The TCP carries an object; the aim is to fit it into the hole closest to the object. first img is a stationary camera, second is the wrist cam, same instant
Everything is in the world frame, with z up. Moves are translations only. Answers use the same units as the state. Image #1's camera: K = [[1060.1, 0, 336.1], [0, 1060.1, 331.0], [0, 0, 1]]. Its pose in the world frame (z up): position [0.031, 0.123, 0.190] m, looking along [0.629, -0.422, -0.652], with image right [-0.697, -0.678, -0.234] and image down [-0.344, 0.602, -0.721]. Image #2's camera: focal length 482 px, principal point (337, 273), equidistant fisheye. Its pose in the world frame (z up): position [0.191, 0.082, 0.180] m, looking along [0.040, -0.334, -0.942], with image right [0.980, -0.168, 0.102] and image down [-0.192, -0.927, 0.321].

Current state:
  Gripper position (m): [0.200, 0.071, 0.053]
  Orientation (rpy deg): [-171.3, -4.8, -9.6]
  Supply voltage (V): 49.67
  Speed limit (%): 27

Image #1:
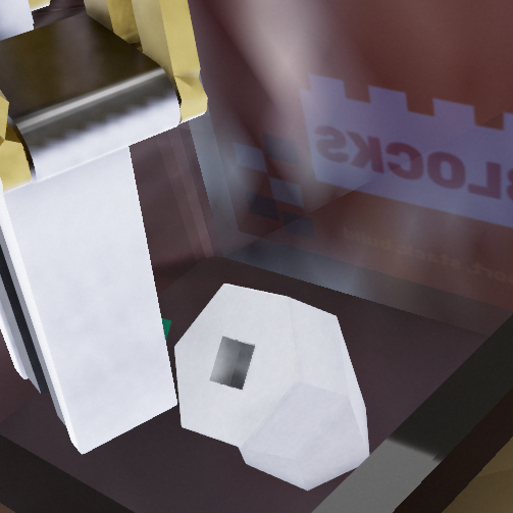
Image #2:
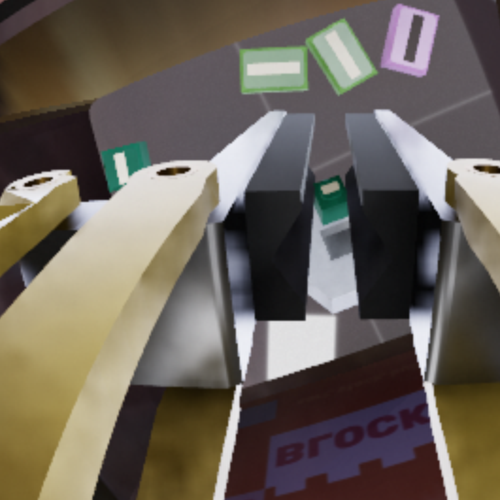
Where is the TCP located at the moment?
[0.200, 0.071, 0.053]
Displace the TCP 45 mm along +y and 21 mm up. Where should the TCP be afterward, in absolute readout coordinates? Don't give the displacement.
[0.200, 0.116, 0.074]
